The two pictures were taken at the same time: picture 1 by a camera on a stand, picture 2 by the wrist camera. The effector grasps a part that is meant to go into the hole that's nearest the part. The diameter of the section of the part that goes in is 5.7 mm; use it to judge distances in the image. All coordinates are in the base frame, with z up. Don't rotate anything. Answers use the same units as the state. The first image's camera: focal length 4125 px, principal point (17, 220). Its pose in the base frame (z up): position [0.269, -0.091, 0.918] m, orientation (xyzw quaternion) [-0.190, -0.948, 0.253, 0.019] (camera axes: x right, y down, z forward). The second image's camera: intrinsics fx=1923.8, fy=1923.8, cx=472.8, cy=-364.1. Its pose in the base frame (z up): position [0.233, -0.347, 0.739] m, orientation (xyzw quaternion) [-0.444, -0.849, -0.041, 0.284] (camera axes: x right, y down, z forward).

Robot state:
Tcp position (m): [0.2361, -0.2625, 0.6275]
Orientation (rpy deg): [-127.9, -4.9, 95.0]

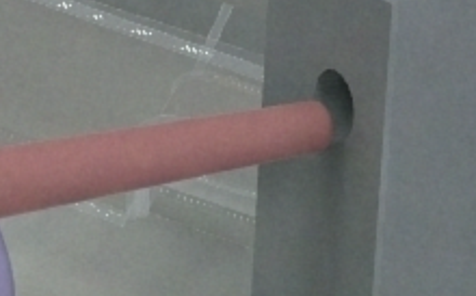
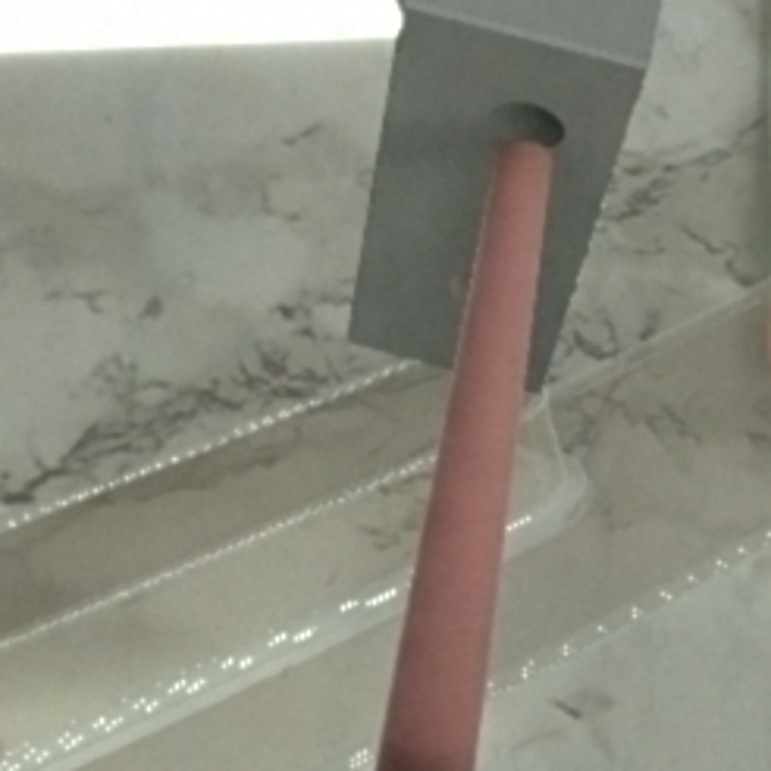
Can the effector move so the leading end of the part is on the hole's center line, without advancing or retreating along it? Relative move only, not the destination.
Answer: [-0.0004, -0.0012, 0.0010]
